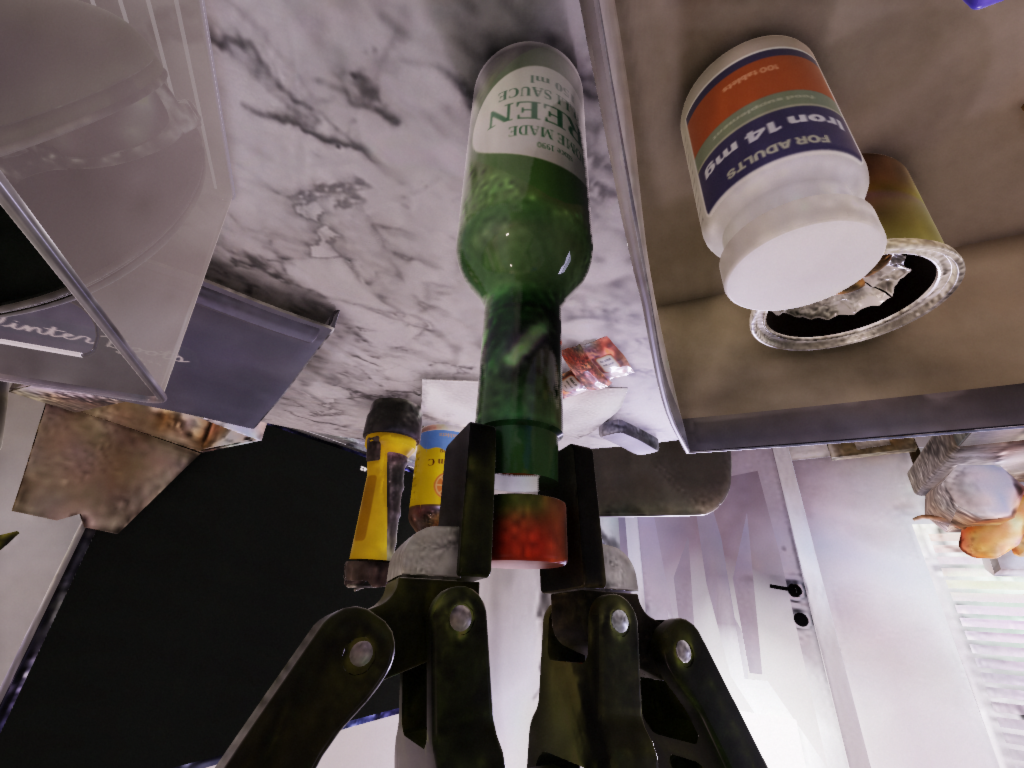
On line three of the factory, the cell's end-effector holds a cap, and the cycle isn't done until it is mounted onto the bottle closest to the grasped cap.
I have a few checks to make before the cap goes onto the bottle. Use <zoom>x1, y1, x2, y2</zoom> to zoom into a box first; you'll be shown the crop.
<zoom>440, 430, 580, 570</zoom>
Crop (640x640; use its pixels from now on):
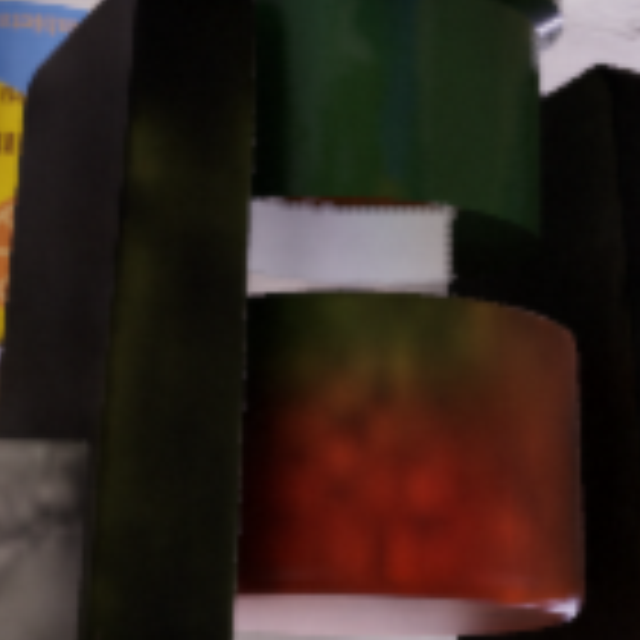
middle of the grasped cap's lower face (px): (357, 339)
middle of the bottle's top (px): (352, 244)
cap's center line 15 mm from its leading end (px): (353, 612)
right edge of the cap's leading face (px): (576, 343)
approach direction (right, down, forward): [0.04, -0.90, 0.44]
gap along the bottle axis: 5.2 mm
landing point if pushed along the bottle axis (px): (359, 251)
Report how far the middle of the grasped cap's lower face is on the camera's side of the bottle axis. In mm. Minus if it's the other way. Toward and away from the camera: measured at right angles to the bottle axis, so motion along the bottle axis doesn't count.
-1.6
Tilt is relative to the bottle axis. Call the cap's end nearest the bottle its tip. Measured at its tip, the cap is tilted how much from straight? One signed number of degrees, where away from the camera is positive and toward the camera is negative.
+2°
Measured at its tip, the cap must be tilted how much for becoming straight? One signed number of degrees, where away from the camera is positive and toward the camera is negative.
-2°
